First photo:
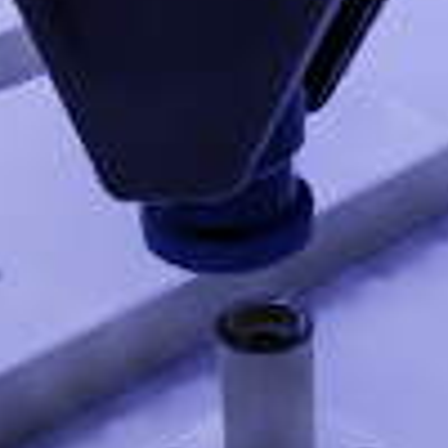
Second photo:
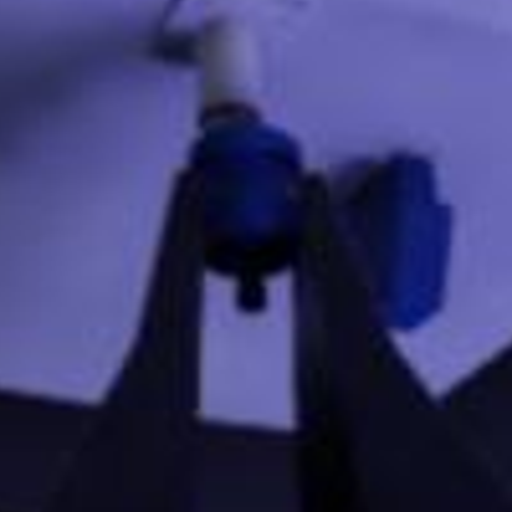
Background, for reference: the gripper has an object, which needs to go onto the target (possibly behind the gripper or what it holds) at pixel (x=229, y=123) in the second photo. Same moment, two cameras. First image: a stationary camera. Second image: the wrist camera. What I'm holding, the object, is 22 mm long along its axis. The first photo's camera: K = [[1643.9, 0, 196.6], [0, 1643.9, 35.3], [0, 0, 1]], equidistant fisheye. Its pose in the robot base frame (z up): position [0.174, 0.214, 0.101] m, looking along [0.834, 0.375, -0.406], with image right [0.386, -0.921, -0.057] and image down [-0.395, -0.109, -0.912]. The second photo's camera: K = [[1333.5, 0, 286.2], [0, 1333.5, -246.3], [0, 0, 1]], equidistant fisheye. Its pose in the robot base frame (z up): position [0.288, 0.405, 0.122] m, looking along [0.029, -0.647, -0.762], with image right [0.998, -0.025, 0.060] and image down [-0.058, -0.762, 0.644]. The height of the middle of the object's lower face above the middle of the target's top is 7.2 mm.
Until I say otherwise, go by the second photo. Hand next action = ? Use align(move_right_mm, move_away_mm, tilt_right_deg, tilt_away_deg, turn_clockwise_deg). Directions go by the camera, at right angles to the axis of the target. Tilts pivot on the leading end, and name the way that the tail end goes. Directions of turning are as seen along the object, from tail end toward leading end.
align(-1.8, 3.7, 1, 0, 0)
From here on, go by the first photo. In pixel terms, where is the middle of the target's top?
[264, 321]
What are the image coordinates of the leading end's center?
[228, 231]
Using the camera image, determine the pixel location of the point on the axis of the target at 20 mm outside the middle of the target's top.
[255, 111]
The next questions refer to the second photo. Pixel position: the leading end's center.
[244, 153]
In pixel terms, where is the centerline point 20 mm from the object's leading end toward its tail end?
[248, 293]
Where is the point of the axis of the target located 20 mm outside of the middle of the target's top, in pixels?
[234, 255]
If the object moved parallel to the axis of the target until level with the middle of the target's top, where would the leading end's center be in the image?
[242, 107]
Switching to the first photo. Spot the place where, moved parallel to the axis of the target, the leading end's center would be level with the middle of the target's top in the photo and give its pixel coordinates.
[232, 302]
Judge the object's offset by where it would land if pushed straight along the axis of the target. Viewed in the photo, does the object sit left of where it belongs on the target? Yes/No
Yes
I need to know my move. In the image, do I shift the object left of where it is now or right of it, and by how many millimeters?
Right of it, 2.6 mm
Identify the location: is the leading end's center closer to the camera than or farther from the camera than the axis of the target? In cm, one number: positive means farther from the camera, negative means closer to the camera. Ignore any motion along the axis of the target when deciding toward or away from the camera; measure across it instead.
0.32
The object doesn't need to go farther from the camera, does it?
No, it doesn't.
